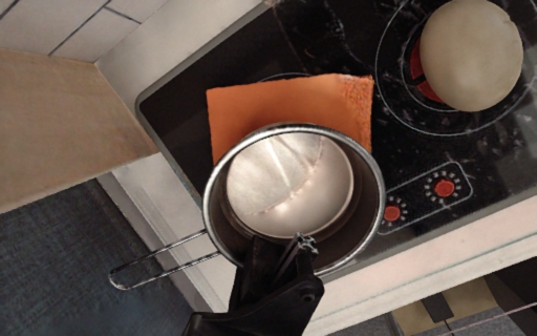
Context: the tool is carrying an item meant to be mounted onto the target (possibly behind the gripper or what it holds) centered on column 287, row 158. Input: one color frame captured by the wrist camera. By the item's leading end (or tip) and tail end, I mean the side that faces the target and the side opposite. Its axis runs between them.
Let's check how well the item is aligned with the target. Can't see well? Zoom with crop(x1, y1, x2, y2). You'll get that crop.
crop(130, 6, 460, 336)
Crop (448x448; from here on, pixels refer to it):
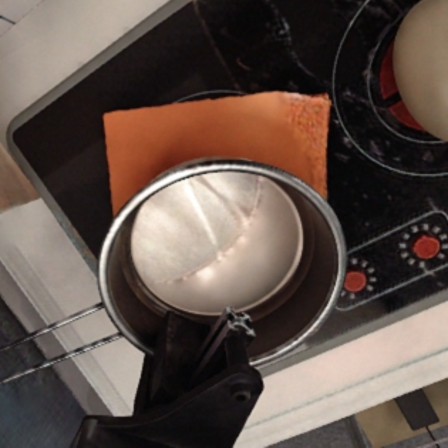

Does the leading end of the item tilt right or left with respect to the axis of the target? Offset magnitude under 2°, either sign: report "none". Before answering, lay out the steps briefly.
Leading end at (215, 246)
20 mm back along its center line: (220, 269)
If it were straight, that would be at (212, 261)
The difference has a component of 9.3 px right
At about 2.39 px/mm, that's 9.3 / 2.39 = 3.9 mm
Its tail end leans asin(3.9 / 20) = 11° that way, so its leading end points left
Answer: left

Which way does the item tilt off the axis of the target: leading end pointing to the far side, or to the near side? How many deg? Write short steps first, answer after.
Leading end at (215, 246)
20 mm back along its center line: (220, 269)
If it were straight, that would be at (212, 261)
The difference has a component of 6.4 px to the far side
At about 2.23 px/mm, that's 6.4 / 2.23 = 2.9 mm
Its tail end leans asin(2.9 / 20) = 8° that way, so its leading end points to the near side
Answer: 8° to the near side

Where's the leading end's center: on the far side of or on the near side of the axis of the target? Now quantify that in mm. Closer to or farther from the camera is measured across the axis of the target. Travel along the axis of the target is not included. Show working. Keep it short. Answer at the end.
Leading end at (215, 246), target at (213, 206)
Gap along the axis ≈ 16.8 mm
Pushed straight on, it lands at (217, 235)
Its miss has a component of 27.0 px to the far side
Scale that way ≈ 1.9 px/mm
Offset = 27.0 / 1.9 = 14.2 mm
Answer: 14.2 mm to the far side

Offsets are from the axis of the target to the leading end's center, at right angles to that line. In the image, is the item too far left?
No

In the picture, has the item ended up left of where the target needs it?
No

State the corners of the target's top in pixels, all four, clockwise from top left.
(98, 104), (328, 87), (321, 304), (121, 302)

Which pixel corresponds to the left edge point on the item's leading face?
(125, 232)

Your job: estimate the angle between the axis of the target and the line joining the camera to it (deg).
13

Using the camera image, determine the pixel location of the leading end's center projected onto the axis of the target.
(210, 214)
